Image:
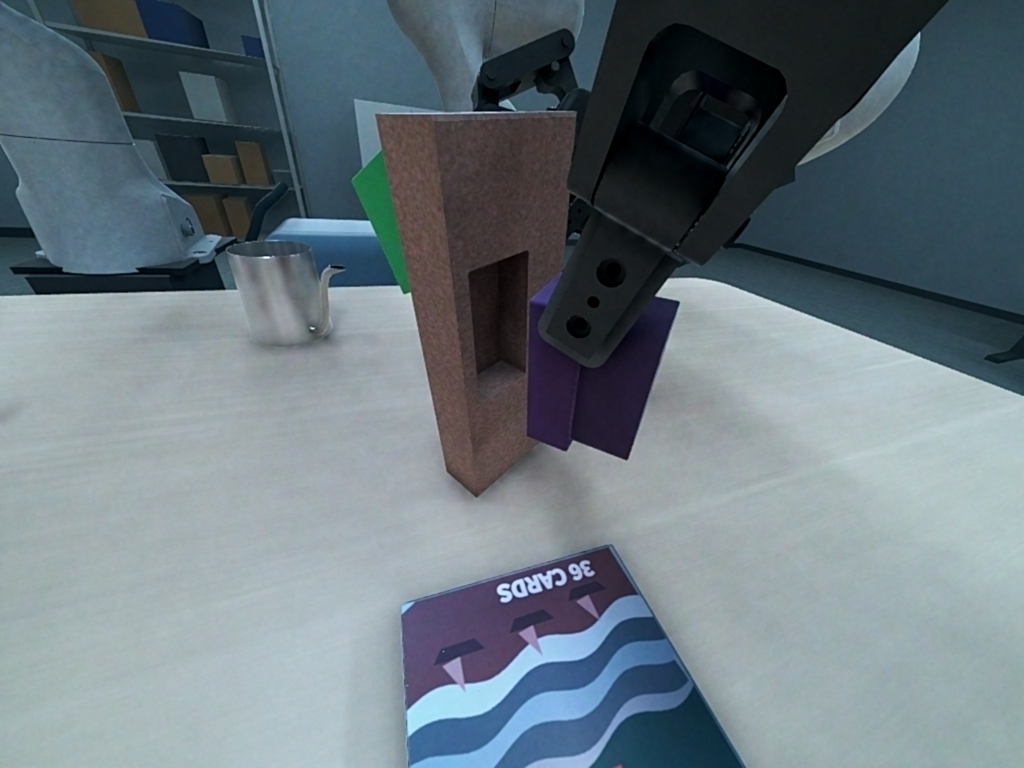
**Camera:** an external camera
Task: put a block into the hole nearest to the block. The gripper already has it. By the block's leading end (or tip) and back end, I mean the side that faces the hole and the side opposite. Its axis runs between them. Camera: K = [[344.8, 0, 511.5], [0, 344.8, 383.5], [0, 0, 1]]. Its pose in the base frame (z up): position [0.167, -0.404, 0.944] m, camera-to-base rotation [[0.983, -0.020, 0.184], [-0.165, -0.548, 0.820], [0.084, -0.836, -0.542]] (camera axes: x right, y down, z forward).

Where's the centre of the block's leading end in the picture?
(545, 357)
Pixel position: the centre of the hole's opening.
(502, 332)
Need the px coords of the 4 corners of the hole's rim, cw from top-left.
(467, 272), (528, 249), (525, 373), (479, 405)
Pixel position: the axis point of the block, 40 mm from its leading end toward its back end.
(650, 387)
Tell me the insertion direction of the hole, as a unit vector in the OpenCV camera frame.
[-0.74, -0.42, 0.53]
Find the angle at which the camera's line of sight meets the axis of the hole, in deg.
53 deg
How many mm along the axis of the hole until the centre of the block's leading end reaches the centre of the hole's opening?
26 mm
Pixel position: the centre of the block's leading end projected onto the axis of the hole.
(549, 354)
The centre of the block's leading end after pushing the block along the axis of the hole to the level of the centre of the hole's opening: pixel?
(498, 334)
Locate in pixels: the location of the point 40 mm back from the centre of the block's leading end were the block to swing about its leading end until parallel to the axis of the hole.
(640, 402)
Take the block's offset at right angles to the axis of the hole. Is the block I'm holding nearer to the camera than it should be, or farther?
It's nearer than it should be.
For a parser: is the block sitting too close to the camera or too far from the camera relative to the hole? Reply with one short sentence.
It is too close to the camera.
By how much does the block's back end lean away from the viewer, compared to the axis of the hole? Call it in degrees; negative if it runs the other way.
+11
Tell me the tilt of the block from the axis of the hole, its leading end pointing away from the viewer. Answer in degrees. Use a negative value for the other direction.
-11
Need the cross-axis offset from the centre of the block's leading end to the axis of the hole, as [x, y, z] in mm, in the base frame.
[1.8, 1.4, 0.3]
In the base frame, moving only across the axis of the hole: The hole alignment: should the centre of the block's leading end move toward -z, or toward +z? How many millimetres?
0 mm
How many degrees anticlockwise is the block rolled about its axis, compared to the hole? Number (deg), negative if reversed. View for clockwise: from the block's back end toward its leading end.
+1
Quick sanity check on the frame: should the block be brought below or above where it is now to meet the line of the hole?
Above
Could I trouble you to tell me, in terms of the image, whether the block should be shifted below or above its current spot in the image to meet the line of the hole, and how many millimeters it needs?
Above, 1 mm
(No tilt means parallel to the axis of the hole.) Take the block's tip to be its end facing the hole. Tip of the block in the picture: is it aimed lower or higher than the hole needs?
lower
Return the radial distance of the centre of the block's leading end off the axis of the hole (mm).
2 mm
